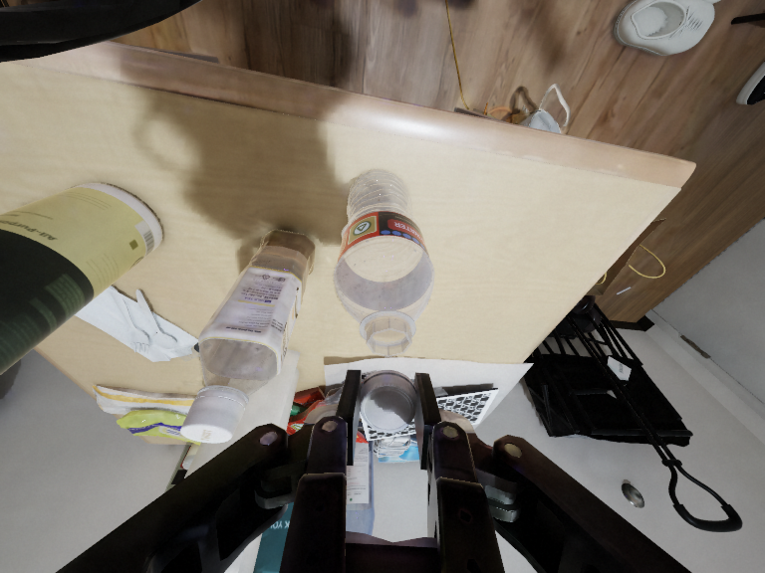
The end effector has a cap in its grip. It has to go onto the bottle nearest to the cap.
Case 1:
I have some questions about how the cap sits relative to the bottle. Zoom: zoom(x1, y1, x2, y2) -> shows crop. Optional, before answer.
zoom(330, 320, 470, 460)
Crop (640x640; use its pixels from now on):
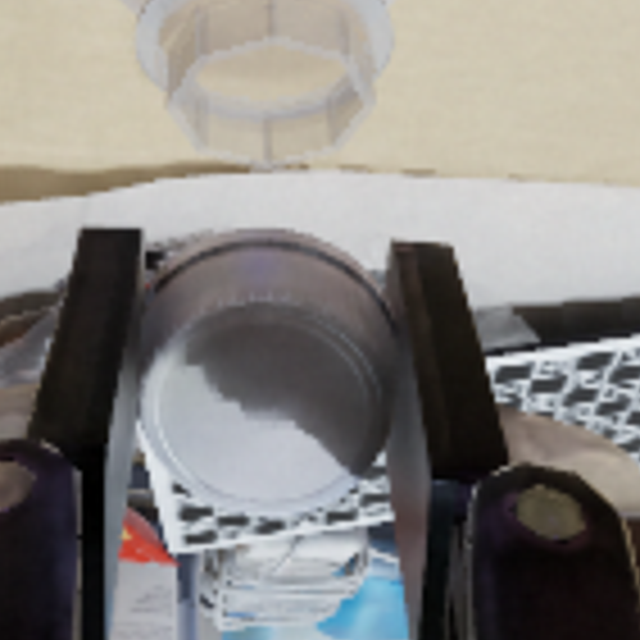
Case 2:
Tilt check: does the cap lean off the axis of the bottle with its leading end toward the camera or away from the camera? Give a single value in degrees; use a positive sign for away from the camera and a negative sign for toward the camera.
+32
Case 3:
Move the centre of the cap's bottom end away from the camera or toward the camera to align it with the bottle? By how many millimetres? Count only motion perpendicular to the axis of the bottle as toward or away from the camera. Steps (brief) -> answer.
Leading end at [263, 344], bottle at [271, 107]
Gap along the axis ≈ 20.2 mm
Pushed straight on, it lands at [255, 182]
Its miss has a component of 74.0 px away from the camera
Scale that way ≈ 5.05 px/mm
Offset = 74.0 / 5.05 = 14.7 mm
=> toward, 14.7 mm
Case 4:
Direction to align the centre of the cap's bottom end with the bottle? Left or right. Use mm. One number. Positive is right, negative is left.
+2.4
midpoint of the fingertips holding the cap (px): [263, 308]
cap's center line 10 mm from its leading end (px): [262, 403]
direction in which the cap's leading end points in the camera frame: [0.02, -0.15, 0.99]
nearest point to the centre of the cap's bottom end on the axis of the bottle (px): [282, 273]
